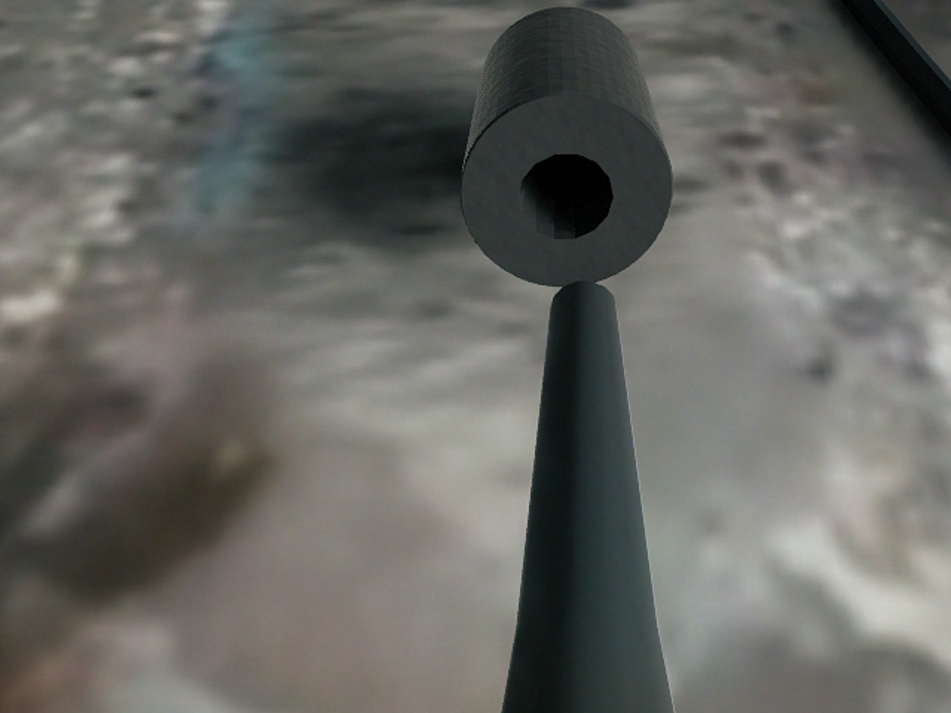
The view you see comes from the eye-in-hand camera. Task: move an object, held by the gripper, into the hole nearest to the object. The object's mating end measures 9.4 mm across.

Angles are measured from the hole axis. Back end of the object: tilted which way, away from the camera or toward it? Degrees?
Away from the camera, 3.5°

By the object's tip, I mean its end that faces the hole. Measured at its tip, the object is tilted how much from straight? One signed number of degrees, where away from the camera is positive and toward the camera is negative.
-3.5°

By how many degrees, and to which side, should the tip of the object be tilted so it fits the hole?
1.8° to the left

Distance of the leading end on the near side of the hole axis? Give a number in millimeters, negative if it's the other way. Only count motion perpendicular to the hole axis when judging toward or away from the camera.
0
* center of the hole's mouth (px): [565, 197]
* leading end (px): [583, 307]
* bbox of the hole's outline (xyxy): [518, 154, 612, 238]
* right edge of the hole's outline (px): [613, 194]
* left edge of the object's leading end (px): [549, 309]
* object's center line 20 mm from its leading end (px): [584, 430]
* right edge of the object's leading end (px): [617, 306]
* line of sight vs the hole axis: 25.4°
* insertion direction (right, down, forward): [0.07, -0.59, 0.80]
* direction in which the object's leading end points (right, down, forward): [0.09, -0.64, 0.76]
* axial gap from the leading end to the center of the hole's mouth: 28 mm
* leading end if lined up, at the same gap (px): [570, 305]
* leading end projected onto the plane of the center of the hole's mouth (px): [576, 200]
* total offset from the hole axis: 2 mm
